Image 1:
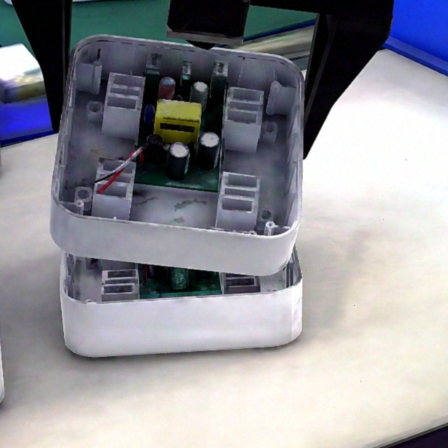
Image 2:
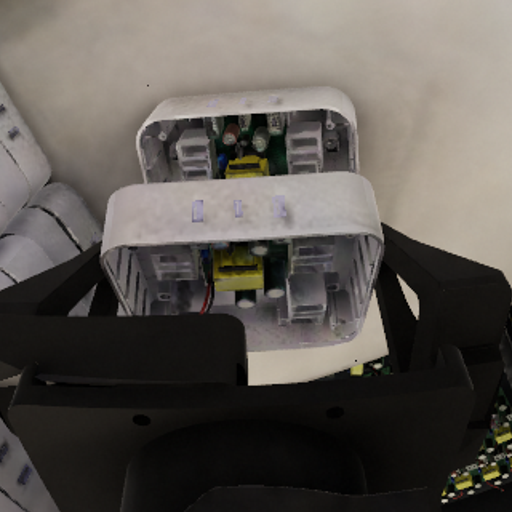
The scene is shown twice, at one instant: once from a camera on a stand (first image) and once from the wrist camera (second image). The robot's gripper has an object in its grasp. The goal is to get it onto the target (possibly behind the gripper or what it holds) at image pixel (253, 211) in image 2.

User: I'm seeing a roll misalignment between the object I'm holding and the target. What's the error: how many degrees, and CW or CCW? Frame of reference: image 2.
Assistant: 5.6° CW
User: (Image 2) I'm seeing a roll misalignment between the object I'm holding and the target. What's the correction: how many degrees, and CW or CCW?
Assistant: 5.6° CCW
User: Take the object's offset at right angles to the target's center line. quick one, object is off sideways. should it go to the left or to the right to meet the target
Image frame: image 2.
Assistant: to the left
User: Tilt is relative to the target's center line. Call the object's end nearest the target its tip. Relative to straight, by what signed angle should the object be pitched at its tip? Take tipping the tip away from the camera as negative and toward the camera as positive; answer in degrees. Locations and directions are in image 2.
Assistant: -21.1°
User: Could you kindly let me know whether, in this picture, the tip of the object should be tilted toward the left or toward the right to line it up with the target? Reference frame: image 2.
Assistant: The tip should be tilted toward the right.
